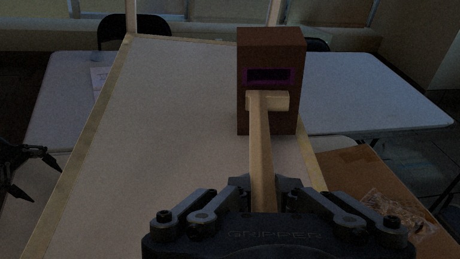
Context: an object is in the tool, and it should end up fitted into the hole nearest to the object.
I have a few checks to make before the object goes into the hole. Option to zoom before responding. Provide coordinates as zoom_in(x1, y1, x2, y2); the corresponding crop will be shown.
zoom_in(120, 10, 360, 250)
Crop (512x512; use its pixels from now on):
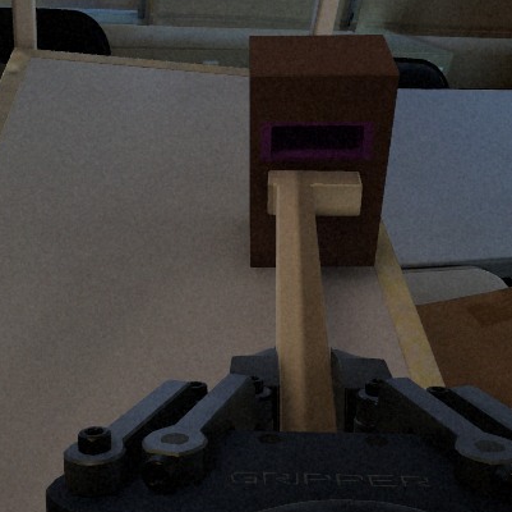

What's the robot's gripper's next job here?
Swing the object's back end 7° away from the viewer, pivoting on its leading end. Move the object 5.2 mm to the right and 16.9 mm toward the viewer. Then push it straight in.

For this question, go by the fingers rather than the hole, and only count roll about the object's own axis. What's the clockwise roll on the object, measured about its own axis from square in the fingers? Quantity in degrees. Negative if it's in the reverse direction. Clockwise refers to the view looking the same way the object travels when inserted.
0
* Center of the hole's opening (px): (317, 141)
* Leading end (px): (312, 185)
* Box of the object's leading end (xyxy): [267, 169, 359, 201]
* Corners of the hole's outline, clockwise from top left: (271, 126), (364, 125), (361, 156), (270, 157)
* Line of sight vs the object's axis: 25°
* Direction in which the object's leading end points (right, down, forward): [0.05, -0.51, 0.86]
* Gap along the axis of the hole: 10.5 mm
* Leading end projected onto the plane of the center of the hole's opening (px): (311, 174)
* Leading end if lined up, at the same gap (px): (319, 152)
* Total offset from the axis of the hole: 17.7 mm
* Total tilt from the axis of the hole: 8°
